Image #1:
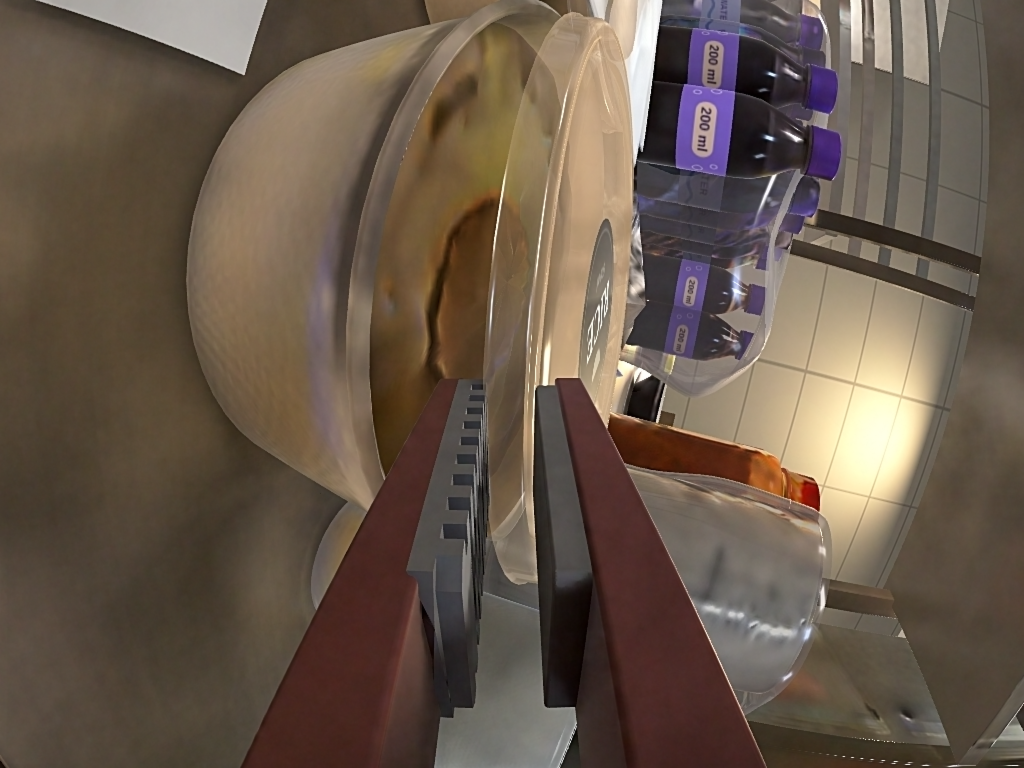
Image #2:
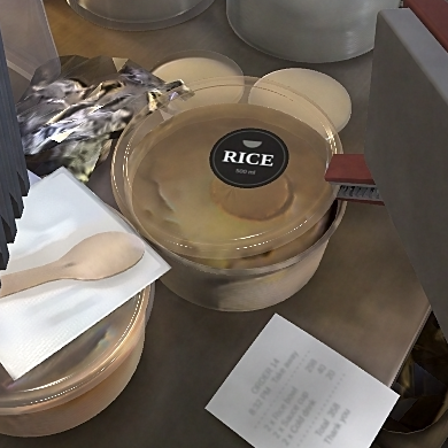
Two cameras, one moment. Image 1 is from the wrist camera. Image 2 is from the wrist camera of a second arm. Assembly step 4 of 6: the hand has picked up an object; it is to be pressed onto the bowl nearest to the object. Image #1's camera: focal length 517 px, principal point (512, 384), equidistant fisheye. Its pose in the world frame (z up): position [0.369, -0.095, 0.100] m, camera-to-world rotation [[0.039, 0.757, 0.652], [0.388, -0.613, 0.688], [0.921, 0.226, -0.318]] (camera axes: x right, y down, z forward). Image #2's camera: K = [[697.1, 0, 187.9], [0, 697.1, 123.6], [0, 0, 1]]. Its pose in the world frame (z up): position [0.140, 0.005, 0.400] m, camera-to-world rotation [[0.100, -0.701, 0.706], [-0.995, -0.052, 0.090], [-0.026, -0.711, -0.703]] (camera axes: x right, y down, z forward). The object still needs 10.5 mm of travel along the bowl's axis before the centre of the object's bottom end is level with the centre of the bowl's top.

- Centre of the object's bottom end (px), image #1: (581, 301)
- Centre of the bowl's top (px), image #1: (536, 287)
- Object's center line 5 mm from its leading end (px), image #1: (599, 304)
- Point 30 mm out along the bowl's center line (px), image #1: (650, 309)
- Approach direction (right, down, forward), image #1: [-0.92, -0.23, 0.32]
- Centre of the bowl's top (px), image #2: (234, 177)
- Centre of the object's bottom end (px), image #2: (225, 159)
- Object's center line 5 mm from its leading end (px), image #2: (224, 154)
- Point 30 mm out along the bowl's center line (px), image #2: (235, 145)
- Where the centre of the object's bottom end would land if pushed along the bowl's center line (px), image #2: (225, 170)
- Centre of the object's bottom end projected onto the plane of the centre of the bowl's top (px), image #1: (545, 295)
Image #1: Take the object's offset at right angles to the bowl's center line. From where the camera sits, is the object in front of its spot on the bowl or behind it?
behind
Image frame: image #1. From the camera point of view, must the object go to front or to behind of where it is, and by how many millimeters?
To front, 8.5 mm
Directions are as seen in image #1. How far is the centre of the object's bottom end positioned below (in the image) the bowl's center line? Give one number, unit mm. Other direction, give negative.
+1.6
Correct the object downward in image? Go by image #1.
No
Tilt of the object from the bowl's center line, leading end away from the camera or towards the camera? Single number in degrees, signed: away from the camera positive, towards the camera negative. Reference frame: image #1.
-3.5
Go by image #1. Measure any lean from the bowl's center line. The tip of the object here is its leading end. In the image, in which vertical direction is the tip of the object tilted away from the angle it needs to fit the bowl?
Down
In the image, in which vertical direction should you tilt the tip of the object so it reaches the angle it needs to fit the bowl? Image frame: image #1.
Up
